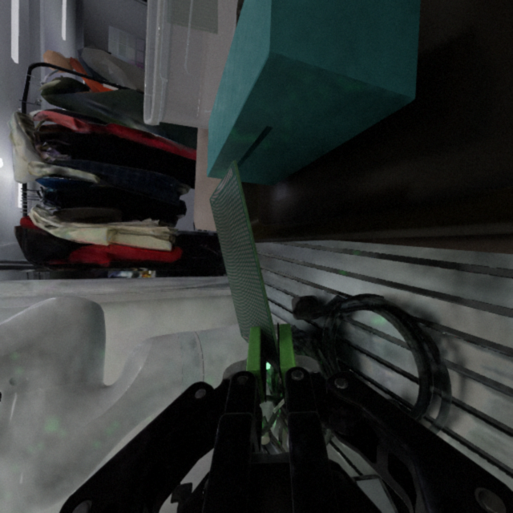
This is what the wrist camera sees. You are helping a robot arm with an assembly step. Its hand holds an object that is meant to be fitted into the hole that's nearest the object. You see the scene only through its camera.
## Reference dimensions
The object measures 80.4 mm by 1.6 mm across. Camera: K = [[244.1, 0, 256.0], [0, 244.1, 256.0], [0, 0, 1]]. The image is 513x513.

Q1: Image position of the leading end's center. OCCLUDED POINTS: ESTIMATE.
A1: (219, 183)
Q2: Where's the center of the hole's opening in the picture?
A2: (247, 154)
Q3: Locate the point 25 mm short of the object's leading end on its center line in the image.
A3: (227, 219)
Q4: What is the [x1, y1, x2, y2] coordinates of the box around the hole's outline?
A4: [231, 125, 273, 172]
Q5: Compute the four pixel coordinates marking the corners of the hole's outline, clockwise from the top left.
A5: (266, 125), (273, 127), (235, 172), (231, 171)
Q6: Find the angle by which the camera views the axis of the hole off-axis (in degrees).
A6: 69.0
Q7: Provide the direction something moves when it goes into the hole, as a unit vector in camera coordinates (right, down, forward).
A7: [0.04, -1.00, -0.03]
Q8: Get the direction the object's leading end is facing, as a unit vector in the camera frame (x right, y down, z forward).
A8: [-0.22, -0.97, -0.05]
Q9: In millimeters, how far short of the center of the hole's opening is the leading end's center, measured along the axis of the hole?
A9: 21.5 mm
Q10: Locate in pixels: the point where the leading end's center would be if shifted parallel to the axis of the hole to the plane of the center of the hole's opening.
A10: (220, 152)
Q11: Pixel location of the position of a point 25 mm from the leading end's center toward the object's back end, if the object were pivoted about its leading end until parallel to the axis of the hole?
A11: (218, 220)
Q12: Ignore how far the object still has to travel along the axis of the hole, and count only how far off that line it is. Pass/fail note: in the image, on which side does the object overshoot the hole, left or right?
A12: Left
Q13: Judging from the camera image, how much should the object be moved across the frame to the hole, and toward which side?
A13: 18.3 mm toward the right
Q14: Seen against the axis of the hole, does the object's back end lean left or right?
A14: Right
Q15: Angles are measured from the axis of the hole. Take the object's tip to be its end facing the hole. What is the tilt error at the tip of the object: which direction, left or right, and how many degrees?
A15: Left, 15.0°
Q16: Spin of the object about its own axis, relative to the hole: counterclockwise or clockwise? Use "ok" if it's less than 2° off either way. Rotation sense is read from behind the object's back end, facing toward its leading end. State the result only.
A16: ok
